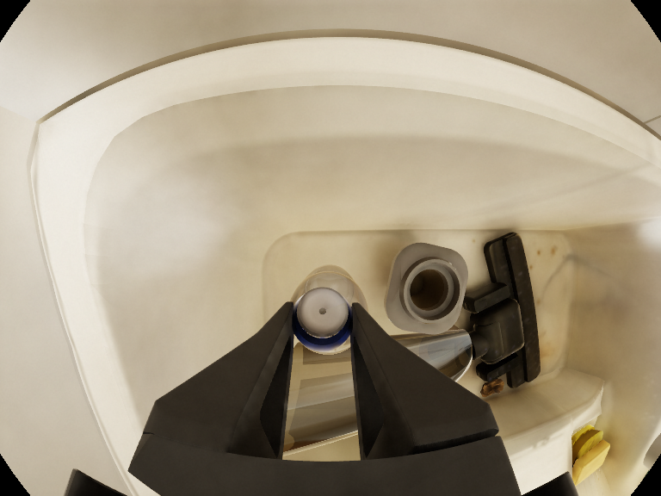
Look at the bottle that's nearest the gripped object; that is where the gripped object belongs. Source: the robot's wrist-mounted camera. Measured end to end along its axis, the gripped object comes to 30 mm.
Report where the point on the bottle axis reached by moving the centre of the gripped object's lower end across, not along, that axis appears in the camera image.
(326, 346)
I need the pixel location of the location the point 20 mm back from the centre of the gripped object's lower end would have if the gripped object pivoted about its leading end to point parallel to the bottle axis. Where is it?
(320, 336)
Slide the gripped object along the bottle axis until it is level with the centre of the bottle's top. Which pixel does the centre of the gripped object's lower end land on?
(323, 315)
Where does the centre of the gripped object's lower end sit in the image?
(322, 323)
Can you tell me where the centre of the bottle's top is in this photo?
(327, 336)
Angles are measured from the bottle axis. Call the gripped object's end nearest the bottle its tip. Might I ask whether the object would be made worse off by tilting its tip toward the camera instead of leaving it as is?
No
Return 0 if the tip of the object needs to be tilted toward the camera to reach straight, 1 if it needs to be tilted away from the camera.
0
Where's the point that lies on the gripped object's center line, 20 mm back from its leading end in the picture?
(322, 316)
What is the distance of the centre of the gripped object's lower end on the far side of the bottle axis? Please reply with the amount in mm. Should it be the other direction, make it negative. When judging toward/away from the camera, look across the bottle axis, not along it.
-11
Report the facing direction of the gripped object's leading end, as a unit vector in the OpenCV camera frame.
[-0.03, 0.42, 0.91]
